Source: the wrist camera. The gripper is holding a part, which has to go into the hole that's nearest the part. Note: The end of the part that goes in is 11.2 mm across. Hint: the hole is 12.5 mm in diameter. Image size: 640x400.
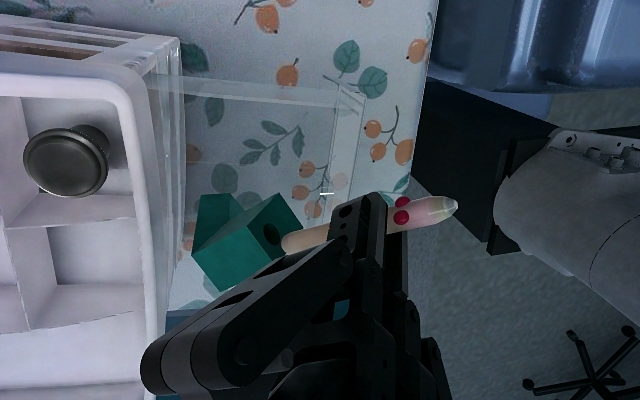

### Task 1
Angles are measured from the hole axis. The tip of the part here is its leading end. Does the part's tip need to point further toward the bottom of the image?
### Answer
Yes

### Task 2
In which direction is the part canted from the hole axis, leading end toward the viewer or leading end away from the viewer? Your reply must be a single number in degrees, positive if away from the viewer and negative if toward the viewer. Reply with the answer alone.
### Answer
7.4
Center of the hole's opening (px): (271,234)
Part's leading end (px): (284,245)
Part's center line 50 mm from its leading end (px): (364,226)
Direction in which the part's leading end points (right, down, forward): [-0.77, 0.24, 0.59]
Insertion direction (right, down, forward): [-0.78, 0.40, 0.48]
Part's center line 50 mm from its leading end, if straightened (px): (363,207)
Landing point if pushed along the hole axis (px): (279,247)
